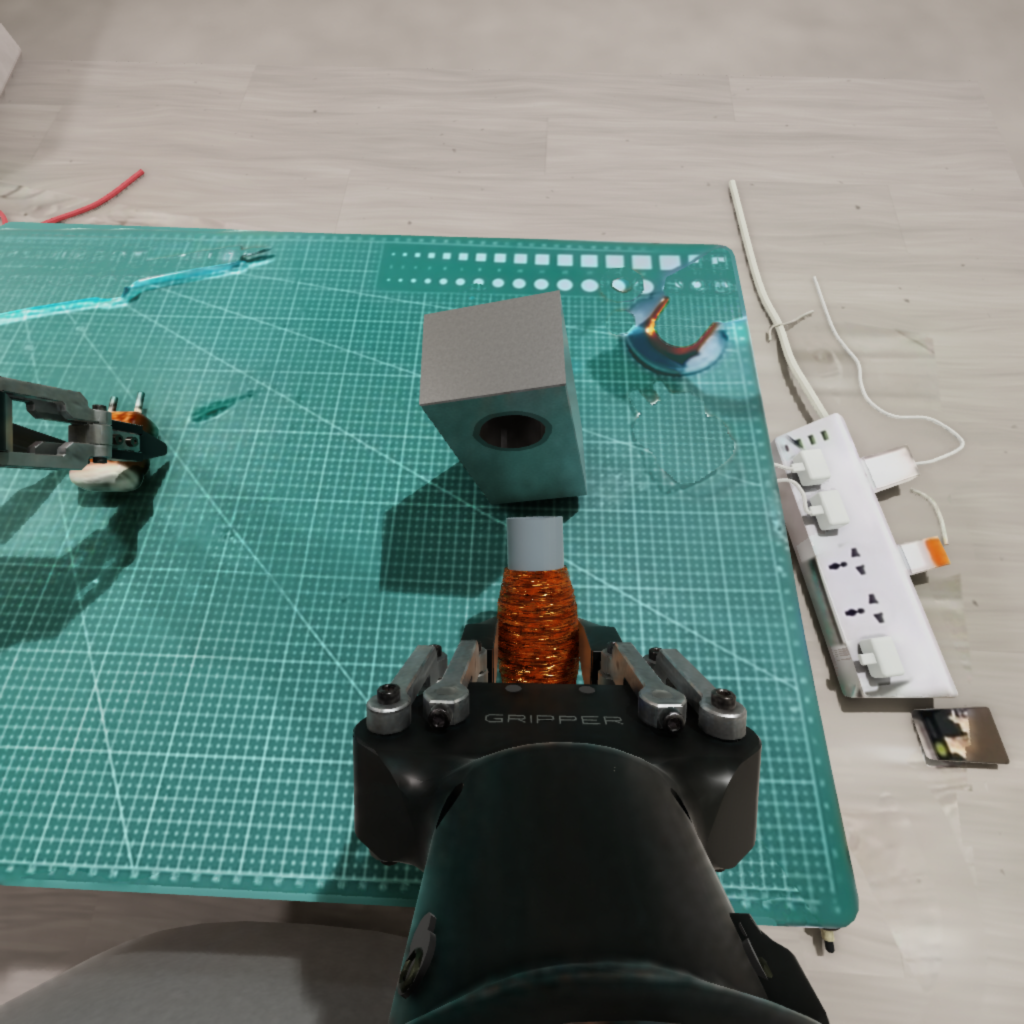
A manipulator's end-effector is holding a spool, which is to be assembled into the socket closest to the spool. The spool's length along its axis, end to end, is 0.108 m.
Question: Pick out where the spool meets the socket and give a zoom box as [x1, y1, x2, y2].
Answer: [330, 360, 740, 770]
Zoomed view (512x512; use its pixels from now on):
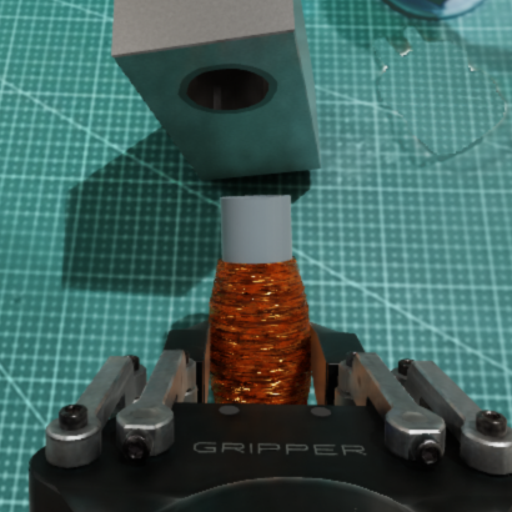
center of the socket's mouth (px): (227, 90)
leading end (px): (255, 196)
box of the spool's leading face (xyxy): [220, 195, 290, 197]
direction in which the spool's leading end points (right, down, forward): [-0.03, -1.00, -0.02]
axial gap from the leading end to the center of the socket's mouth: 3.73 cm
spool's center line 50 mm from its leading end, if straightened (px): (260, 341)
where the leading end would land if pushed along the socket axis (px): (251, 102)
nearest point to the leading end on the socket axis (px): (230, 187)
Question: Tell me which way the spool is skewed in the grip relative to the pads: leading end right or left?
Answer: left
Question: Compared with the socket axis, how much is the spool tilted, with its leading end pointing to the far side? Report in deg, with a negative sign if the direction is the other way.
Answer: -21
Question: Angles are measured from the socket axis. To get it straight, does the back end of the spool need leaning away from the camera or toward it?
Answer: Toward the camera
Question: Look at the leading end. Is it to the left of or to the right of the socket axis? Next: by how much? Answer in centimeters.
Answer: right, 0.86 cm
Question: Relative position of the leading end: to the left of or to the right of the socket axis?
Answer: right
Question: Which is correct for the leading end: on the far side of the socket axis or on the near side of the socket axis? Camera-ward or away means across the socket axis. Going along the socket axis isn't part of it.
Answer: far side
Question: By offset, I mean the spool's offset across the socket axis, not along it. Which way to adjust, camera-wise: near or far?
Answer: Near.
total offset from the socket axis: 1.29 cm
